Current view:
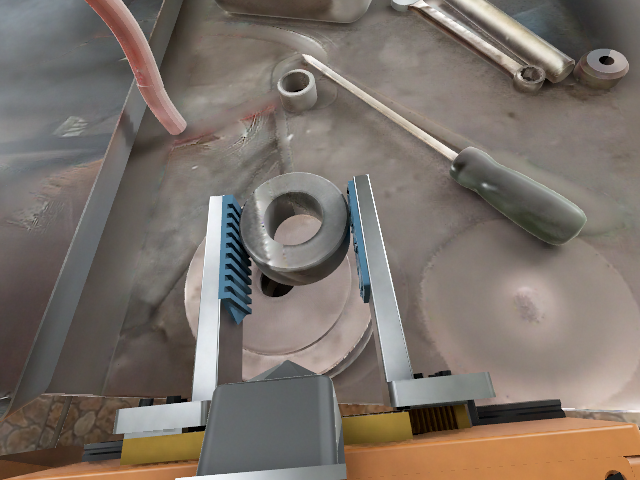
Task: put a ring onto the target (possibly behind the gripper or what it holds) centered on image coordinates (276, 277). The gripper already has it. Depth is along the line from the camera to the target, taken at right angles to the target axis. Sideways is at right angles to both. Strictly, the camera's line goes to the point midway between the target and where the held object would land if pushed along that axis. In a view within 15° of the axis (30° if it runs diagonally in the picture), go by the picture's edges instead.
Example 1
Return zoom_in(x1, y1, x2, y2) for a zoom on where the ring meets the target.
zoom_in(120, 80, 470, 430)
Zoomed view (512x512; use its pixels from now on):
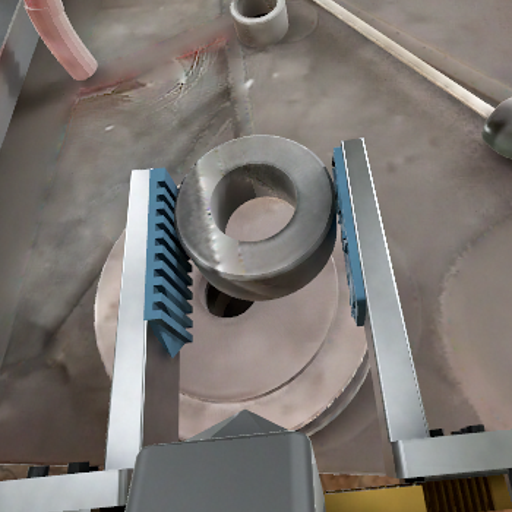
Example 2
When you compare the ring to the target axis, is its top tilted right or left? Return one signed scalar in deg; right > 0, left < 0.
1
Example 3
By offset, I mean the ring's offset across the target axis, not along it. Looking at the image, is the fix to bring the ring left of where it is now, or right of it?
The fix is to bring it left.
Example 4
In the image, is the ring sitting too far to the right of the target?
Yes
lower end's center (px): (263, 231)
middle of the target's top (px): (228, 288)
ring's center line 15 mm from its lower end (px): (254, 206)
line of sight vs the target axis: 24°
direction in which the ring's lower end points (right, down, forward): [0.11, 0.43, 0.90]
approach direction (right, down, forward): [0.13, 0.42, 0.90]
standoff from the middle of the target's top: 42.0 mm
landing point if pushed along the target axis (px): (283, 280)
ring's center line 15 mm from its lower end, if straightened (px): (253, 206)
